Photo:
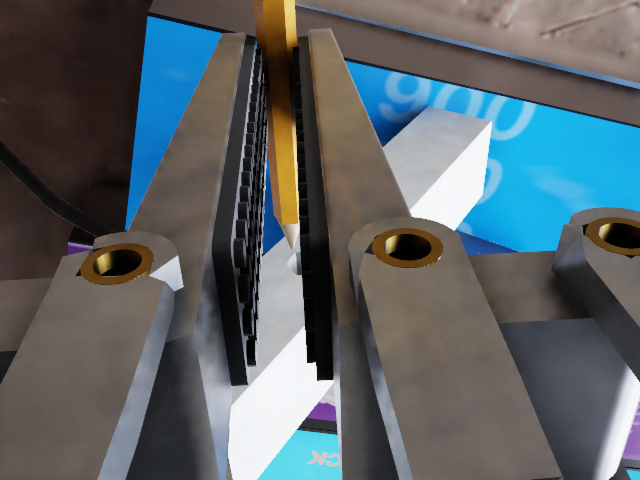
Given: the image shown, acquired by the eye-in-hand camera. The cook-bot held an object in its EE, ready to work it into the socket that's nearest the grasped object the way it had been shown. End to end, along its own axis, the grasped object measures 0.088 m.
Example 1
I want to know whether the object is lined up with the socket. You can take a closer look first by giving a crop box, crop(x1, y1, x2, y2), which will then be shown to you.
crop(200, 120, 390, 310)
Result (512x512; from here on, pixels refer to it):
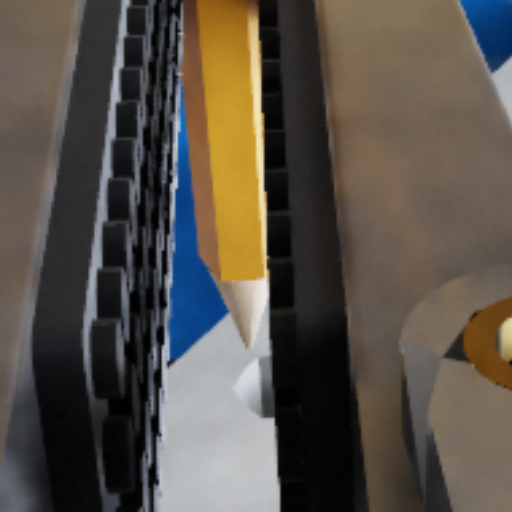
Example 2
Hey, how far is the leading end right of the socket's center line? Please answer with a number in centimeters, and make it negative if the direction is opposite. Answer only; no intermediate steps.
-0.3
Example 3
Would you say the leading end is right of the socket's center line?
No
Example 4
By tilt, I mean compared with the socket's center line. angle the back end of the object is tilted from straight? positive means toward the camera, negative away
+9°
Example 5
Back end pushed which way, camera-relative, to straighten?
Away from the camera.
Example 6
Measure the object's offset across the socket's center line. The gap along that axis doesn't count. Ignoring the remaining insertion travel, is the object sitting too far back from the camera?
Yes.
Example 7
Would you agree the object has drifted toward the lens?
No
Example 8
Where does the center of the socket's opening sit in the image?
x=288, y=385
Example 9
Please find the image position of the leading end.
x=248, y=346
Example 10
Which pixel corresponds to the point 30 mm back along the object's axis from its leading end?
x=229, y=95
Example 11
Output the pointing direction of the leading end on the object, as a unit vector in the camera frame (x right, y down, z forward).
[0.02, 0.69, 0.72]
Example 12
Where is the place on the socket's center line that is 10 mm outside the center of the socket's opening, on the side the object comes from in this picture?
x=282, y=299
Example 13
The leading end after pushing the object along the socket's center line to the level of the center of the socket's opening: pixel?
x=250, y=364
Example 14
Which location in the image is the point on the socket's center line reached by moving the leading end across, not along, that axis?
x=287, y=368
